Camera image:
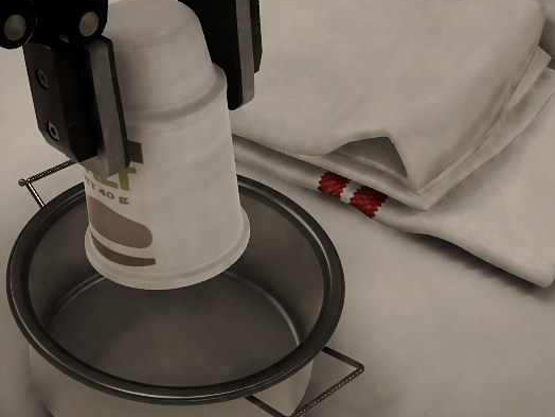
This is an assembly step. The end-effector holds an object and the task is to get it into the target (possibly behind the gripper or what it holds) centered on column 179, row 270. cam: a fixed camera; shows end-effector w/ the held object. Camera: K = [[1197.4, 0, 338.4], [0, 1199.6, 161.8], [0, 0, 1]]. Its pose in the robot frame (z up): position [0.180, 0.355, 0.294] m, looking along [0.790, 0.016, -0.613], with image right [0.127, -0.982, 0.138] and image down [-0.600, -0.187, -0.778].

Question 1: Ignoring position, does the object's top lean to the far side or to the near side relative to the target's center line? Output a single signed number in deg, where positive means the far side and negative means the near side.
5
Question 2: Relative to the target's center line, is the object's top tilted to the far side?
yes
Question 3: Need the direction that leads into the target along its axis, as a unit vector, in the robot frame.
[0.00, 0.00, -1.00]
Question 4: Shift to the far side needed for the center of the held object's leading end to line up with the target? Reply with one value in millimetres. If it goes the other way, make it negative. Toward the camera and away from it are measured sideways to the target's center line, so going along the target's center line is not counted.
8
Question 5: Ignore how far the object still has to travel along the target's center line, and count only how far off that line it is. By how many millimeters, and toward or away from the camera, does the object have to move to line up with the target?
8 mm away from the camera.
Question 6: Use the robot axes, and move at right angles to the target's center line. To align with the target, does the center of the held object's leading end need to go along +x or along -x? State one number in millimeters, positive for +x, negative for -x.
9
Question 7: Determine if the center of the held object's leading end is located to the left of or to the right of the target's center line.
left
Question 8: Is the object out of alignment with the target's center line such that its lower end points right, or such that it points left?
right
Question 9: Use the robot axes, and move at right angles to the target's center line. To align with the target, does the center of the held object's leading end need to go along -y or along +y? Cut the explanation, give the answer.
-y
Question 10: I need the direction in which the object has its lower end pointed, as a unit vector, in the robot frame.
[-0.06, -0.17, -0.98]
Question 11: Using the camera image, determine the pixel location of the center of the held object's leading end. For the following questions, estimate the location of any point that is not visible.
(168,237)
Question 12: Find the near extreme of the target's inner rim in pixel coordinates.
(171,385)
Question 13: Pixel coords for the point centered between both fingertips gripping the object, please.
(160,128)
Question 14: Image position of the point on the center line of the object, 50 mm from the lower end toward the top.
(149,83)
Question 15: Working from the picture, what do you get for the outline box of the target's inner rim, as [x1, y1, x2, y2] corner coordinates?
[25, 175, 326, 385]
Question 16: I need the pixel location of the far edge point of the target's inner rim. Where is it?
(185,175)
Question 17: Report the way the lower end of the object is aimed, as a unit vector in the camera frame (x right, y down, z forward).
[0.02, 0.83, 0.56]
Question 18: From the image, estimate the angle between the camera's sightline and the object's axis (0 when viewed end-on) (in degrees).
53°
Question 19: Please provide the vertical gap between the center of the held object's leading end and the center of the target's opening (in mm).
20 mm
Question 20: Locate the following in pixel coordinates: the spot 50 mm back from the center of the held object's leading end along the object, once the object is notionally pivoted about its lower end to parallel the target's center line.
(178,92)
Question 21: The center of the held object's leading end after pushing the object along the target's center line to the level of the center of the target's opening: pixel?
(164,289)
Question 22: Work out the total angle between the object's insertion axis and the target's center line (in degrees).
10°
